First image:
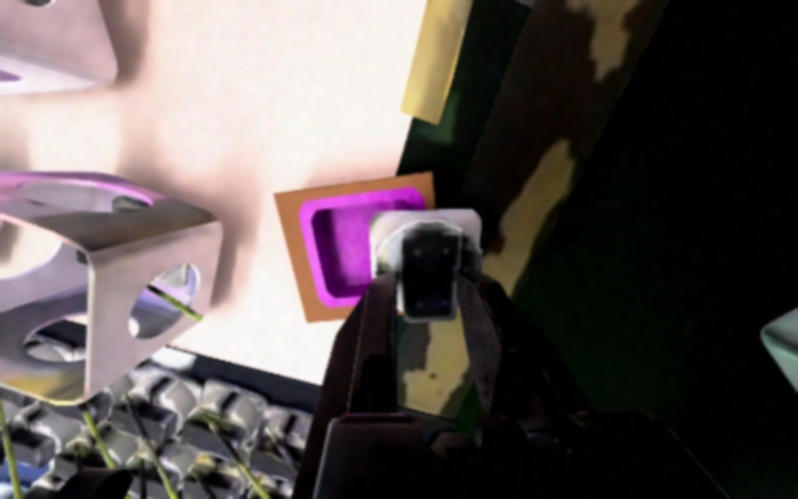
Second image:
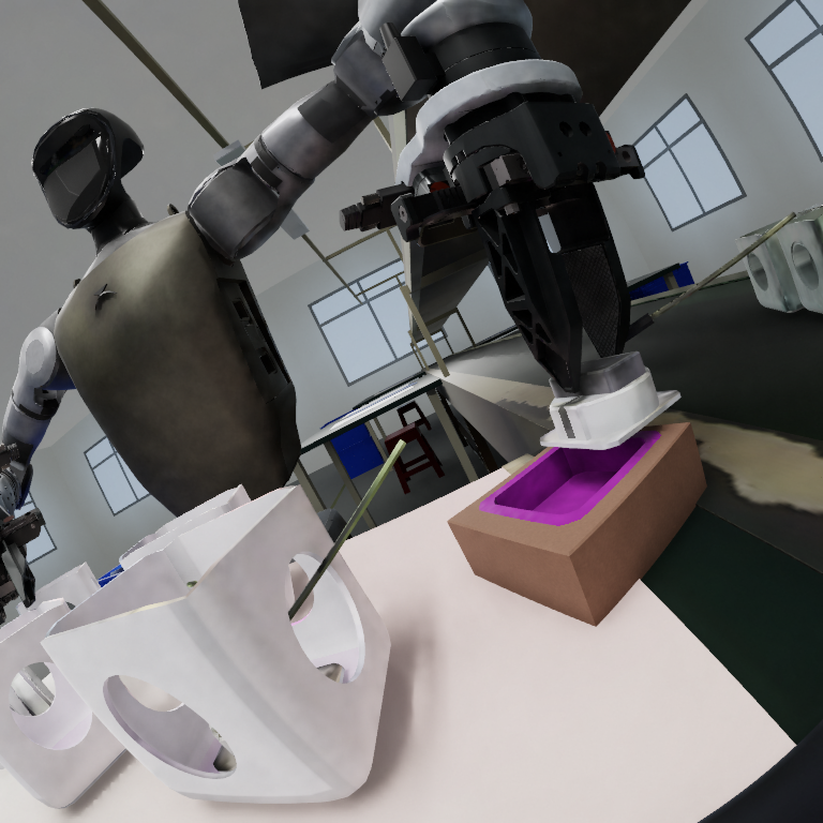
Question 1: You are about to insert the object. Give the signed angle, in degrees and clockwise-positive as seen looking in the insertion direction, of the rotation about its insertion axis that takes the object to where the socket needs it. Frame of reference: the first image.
-6°
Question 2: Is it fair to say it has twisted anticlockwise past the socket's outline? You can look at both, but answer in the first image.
No
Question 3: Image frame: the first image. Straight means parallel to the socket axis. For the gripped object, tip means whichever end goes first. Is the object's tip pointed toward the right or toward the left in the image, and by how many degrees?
Toward the left, 3°
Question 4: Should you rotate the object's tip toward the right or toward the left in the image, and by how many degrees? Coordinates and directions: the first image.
Toward the right, 3°
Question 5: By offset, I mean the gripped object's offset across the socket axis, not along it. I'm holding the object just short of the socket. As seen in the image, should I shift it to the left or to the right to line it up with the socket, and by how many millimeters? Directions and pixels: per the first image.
To the left, 28 mm
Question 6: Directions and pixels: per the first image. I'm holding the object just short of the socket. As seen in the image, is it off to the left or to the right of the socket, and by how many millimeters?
To the right, 28 mm
